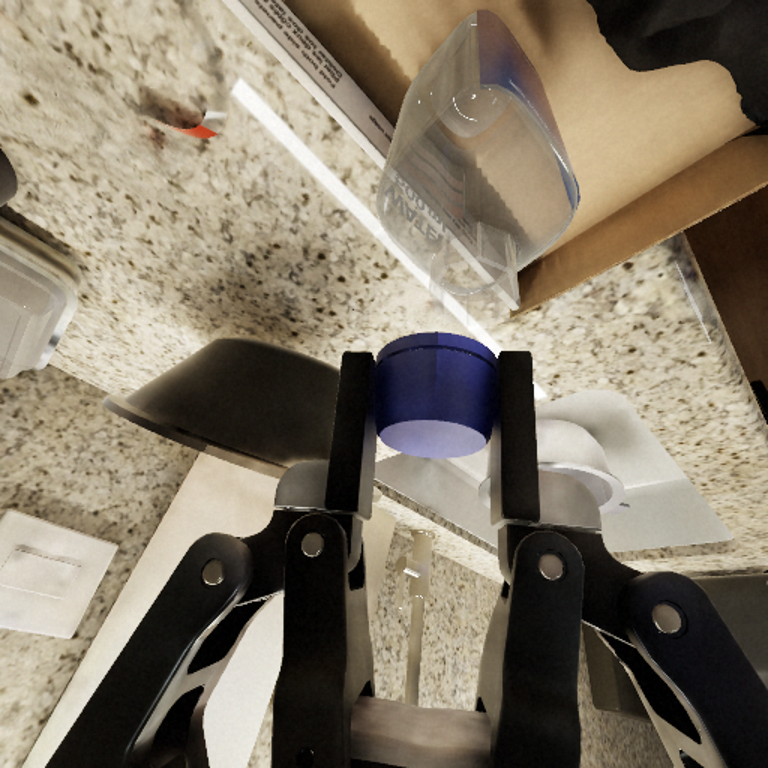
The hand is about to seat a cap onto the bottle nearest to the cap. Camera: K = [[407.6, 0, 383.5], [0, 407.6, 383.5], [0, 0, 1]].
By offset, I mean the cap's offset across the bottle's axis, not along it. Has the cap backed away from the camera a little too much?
Yes
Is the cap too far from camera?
Yes
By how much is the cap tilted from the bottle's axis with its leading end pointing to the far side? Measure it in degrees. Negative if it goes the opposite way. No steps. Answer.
-10
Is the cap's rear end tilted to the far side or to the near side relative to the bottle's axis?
far side
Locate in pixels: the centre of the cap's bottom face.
(435, 364)
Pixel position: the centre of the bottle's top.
(473, 294)
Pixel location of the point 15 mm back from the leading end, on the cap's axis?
(432, 416)
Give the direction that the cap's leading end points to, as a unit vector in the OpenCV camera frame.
[0.10, -0.88, 0.47]
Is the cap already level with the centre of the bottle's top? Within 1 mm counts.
no
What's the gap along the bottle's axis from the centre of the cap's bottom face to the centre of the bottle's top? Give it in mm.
25.2 mm
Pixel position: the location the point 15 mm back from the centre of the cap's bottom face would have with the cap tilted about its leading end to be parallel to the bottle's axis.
(432, 411)
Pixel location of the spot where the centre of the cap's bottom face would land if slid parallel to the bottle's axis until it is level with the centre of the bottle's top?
(440, 301)
